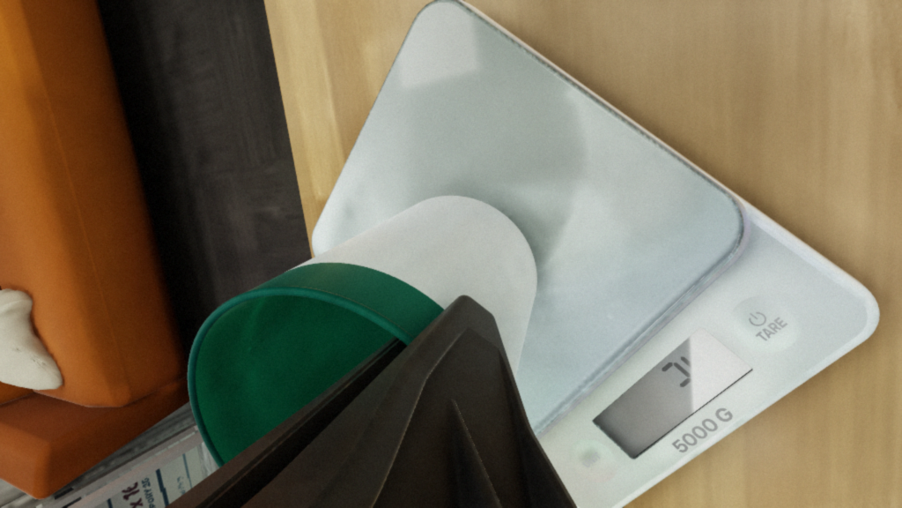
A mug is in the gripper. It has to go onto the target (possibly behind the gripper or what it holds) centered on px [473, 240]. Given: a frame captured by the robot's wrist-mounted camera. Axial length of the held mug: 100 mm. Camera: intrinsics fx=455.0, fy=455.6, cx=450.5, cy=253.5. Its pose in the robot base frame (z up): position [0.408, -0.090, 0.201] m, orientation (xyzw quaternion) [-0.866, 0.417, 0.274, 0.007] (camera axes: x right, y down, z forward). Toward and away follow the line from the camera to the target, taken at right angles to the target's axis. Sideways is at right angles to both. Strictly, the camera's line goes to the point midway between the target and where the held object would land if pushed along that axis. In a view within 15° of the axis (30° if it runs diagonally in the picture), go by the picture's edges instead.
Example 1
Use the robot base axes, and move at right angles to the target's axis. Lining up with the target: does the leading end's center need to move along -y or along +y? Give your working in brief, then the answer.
Move toward the bottom of the picture ≈ -9.1 mm, along [-0.43, -0.91, 0.00]
Move to the far side ≈ -5.3 mm, along [-0.91, 0.43, 0.00]
y: -9.1 × -0.91 + -5.3 × 0.43 = 6.0 mm
=> +y

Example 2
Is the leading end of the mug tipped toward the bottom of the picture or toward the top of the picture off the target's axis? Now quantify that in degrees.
up, 11°

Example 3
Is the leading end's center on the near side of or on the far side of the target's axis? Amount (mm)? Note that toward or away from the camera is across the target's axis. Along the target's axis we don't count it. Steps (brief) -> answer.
Leading end at (458, 272), target at (473, 240)
Gap along the axis ≈ 14.3 mm
Pushed straight on, it lands at (473, 264)
Its miss has a component of 10.6 px to the far side
Scale that way ≈ 1.99 px/mm
Offset = 10.6 / 1.99 = 5.3 mm
=> far side, 5.3 mm

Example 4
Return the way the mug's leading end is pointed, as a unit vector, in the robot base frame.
[-0.01, 0.21, -0.98]

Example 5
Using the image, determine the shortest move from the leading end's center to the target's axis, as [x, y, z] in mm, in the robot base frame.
[8.7, 6.0, 0.0]

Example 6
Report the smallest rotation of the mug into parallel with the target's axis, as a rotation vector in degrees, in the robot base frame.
[-12, -1, 0]

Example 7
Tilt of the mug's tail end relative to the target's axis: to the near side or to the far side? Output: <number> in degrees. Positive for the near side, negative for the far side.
6

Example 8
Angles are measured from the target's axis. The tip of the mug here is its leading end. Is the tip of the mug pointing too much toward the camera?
No

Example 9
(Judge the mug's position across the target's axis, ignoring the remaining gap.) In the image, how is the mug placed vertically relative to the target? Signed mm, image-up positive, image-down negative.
-9.1 mm

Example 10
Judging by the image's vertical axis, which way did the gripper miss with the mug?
Down

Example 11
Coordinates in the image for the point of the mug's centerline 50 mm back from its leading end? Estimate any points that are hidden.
(411, 331)

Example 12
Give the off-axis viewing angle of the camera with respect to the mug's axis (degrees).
29°

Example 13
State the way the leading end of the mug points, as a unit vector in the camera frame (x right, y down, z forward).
[0.31, -0.34, 0.89]

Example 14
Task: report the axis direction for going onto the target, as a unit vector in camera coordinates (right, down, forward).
[0.48, -0.22, 0.85]

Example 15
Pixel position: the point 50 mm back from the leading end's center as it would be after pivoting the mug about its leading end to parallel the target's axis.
(385, 311)
